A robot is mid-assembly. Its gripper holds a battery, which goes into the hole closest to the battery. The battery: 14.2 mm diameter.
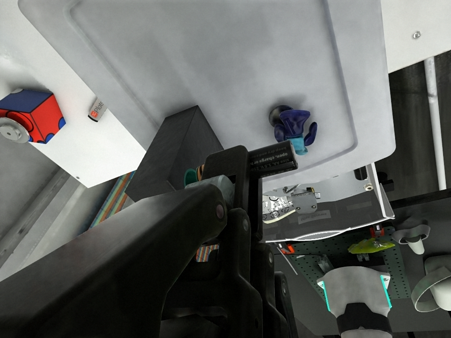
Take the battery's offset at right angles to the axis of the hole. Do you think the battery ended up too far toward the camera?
Yes

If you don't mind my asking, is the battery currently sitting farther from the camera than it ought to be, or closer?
closer

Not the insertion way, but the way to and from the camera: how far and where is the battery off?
8.3 mm too close to the camera

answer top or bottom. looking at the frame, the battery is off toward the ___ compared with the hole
top

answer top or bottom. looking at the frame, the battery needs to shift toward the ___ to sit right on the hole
bottom
